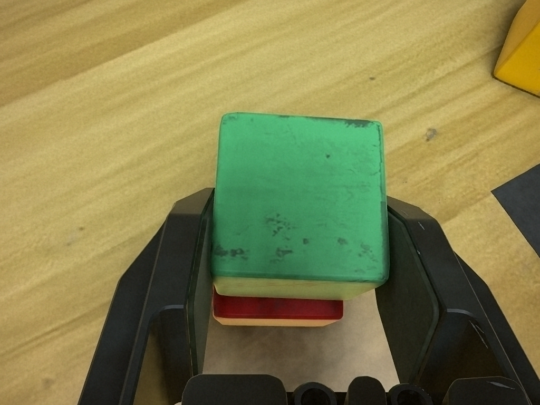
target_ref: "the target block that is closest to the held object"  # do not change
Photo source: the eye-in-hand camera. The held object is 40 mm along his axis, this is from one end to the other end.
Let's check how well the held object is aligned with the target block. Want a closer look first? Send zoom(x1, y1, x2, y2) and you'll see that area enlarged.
zoom(160, 90, 470, 400)
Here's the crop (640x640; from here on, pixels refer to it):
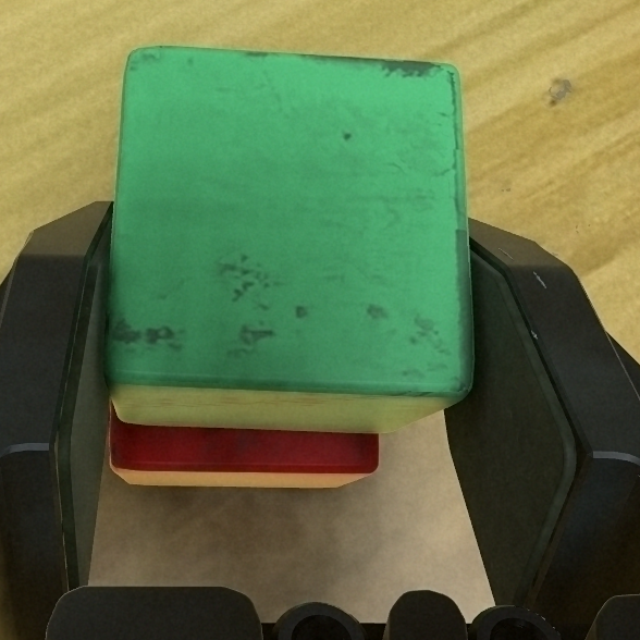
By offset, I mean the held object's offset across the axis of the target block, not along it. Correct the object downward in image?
Yes
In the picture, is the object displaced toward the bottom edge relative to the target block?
No
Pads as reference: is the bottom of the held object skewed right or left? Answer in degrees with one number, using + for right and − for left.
-1
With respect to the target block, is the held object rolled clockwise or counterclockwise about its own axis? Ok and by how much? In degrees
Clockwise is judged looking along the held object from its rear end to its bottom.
clockwise, 1°
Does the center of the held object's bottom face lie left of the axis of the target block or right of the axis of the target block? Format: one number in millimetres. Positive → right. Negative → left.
1.9
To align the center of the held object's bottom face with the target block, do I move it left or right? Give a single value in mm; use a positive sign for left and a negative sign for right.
1.9
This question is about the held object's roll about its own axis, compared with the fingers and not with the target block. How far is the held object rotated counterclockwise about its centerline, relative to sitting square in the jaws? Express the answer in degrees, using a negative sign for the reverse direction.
-1
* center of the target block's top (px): (246, 336)
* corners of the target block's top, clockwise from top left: (118, 209), (373, 215), (383, 474), (106, 470)
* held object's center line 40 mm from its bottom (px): (294, 210)
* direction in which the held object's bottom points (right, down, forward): [-0.06, 0.30, 0.95]
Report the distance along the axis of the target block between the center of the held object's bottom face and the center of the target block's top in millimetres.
Unclear when looking along the axis: about 0 to 13 mm. A side view would settle it.
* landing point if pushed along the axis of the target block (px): (258, 299)
